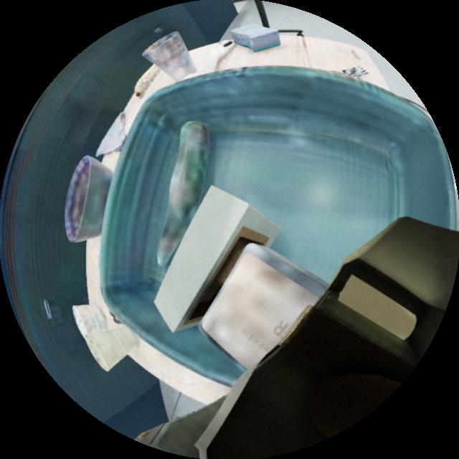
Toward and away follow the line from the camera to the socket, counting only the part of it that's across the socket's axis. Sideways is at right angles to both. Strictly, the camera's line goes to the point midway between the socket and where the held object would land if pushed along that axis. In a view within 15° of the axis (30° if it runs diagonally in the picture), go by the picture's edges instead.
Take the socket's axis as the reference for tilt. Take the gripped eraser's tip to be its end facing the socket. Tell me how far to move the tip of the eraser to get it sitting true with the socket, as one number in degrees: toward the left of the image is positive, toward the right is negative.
-3.6°

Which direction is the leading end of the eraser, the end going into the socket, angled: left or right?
left

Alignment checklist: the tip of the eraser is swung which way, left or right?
left

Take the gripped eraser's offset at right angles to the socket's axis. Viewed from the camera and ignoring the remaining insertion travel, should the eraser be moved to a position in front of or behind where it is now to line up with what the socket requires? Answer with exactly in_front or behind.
behind
